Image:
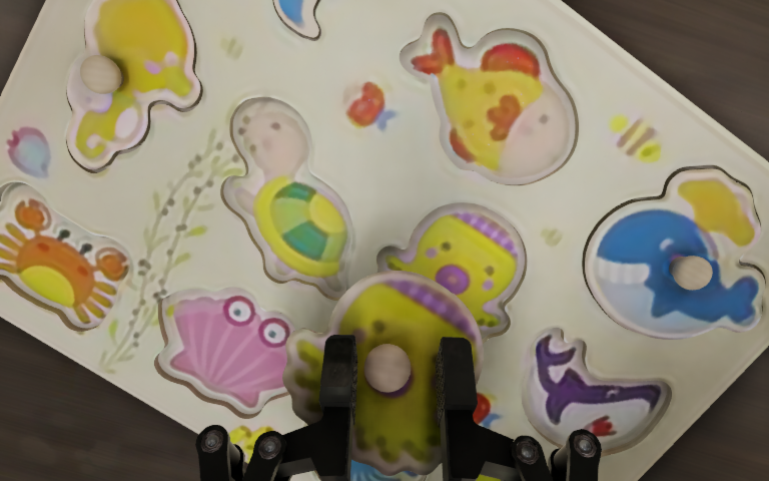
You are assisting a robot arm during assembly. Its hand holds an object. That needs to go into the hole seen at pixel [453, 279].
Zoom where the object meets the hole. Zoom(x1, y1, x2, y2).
zoom(140, 71, 550, 481)
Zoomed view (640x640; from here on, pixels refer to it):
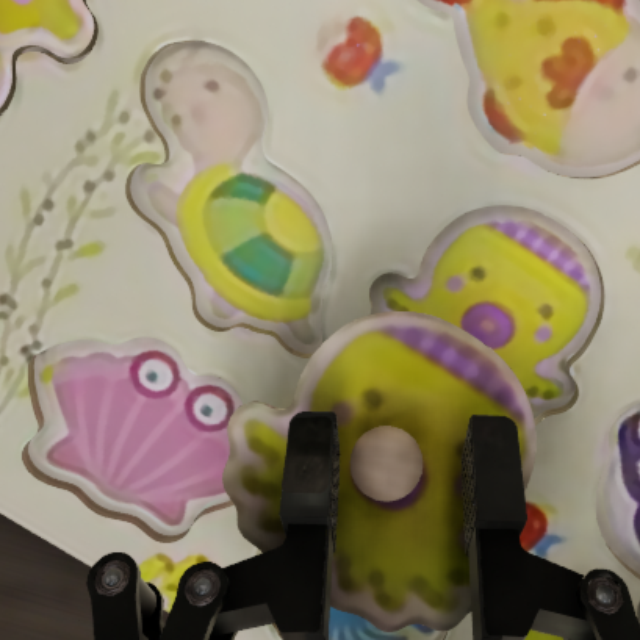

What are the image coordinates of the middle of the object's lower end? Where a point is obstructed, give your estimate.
(384, 471)

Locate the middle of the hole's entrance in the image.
(488, 326)

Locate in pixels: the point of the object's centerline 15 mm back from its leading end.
(385, 484)

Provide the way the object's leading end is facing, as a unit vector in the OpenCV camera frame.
[0.00, 0.13, 0.99]

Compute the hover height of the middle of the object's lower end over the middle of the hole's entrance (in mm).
50.3 mm

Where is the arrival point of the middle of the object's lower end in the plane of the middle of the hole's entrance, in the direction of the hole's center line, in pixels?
(387, 373)

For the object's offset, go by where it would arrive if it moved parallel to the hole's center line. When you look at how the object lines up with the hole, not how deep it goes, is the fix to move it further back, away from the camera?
No

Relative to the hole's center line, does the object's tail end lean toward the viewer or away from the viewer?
toward

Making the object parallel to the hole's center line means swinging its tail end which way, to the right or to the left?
left
